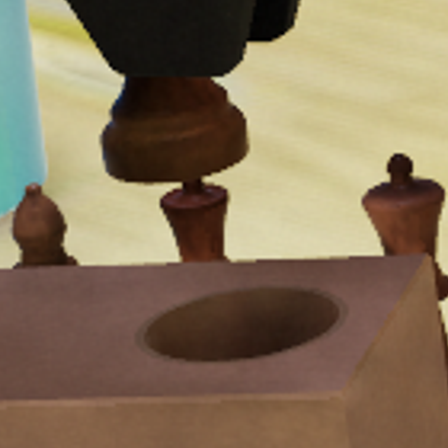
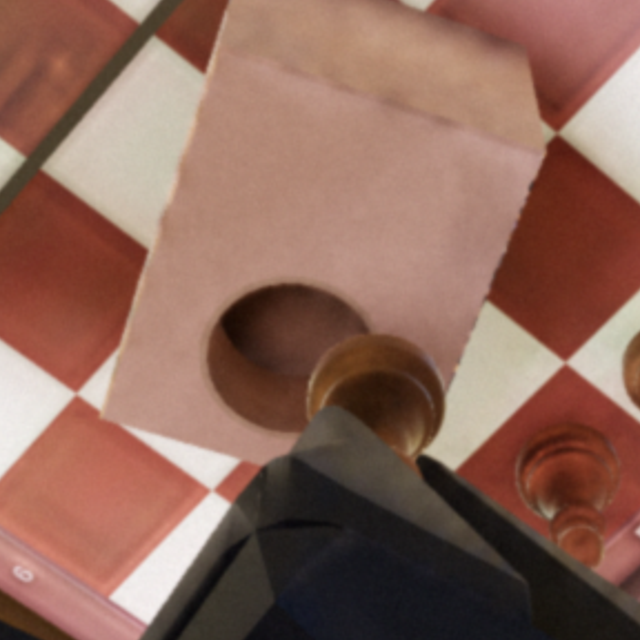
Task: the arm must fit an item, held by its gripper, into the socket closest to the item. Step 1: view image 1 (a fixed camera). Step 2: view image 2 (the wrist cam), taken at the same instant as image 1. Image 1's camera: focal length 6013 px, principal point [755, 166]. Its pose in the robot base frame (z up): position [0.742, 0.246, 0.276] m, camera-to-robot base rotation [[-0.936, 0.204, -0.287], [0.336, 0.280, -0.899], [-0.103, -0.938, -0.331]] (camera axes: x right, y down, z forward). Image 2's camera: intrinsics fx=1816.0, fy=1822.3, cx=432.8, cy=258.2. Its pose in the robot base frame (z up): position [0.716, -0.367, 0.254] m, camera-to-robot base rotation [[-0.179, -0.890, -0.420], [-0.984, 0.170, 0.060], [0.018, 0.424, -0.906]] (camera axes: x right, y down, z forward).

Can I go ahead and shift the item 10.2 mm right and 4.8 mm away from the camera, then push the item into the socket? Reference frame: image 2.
No. That move goes the wrong way. Move the item 10.2 mm left and 4.8 mm away from the camera. Then guide it straight in.
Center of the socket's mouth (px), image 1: [242, 324]
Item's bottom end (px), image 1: [177, 161]
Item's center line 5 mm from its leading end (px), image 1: [171, 116]
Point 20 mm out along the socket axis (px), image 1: [216, 145]
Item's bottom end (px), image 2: [376, 392]
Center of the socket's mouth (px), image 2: [291, 359]
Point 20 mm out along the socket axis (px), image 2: [282, 444]
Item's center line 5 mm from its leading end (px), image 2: [376, 414]
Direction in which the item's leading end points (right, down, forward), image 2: [-0.04, -0.42, 0.91]
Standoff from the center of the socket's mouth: 15.4 mm
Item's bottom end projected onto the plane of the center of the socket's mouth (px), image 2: [377, 330]
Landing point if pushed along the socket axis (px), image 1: [197, 296]
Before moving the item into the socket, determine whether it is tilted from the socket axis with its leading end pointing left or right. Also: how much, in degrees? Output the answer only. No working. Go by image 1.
0.3° right
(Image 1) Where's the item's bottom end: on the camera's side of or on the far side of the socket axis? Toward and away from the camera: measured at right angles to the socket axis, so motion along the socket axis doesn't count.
Far side
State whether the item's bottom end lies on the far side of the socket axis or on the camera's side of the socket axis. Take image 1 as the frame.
Far side
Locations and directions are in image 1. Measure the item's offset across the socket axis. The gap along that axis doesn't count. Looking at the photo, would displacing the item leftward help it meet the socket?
No
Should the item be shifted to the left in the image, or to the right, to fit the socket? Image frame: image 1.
It should be shifted to the right.
